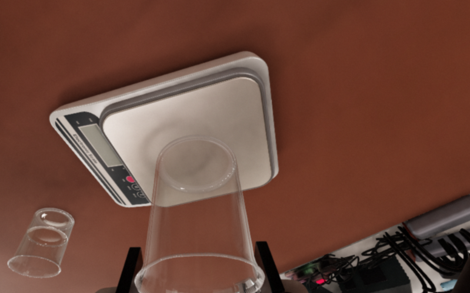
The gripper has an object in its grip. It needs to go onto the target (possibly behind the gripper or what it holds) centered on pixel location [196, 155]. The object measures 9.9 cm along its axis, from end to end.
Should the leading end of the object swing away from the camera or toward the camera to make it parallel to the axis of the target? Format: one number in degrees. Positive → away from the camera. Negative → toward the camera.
1
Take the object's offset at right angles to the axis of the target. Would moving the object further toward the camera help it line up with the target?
No
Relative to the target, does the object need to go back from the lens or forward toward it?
Back from the lens, 16.4 mm.
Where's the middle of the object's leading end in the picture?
(196, 164)
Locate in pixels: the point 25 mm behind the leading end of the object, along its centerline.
(197, 187)
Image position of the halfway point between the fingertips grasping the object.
(198, 249)
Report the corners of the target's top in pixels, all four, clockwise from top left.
(93, 118), (259, 70), (274, 183), (155, 209)
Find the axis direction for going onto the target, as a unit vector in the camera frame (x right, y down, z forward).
[-0.05, -0.70, 0.72]
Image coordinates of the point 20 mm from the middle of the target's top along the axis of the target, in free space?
(196, 170)
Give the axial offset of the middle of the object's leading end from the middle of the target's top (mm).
30.1
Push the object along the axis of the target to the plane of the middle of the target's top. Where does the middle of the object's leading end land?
(195, 142)
